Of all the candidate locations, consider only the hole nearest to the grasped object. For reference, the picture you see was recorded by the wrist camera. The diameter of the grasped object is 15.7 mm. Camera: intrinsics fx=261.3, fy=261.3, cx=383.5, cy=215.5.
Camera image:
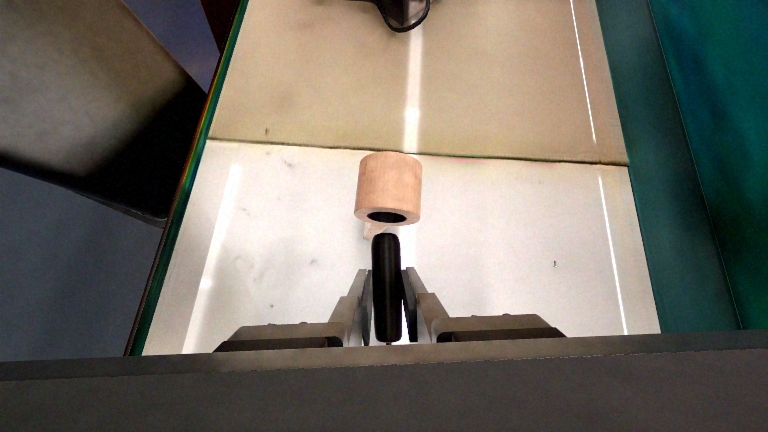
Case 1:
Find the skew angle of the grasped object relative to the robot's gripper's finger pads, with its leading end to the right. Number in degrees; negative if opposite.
1
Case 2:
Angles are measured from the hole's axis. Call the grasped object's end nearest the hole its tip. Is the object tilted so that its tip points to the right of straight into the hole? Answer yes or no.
no
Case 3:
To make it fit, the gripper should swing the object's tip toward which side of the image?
Right
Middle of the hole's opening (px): (386, 217)
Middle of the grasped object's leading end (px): (385, 234)
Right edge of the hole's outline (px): (405, 219)
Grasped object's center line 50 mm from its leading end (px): (388, 333)
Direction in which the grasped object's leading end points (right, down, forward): [-0.03, -0.96, 0.27]
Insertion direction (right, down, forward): [0.08, -0.96, 0.28]
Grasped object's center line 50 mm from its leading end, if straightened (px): (377, 333)
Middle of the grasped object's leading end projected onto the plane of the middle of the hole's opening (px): (386, 217)
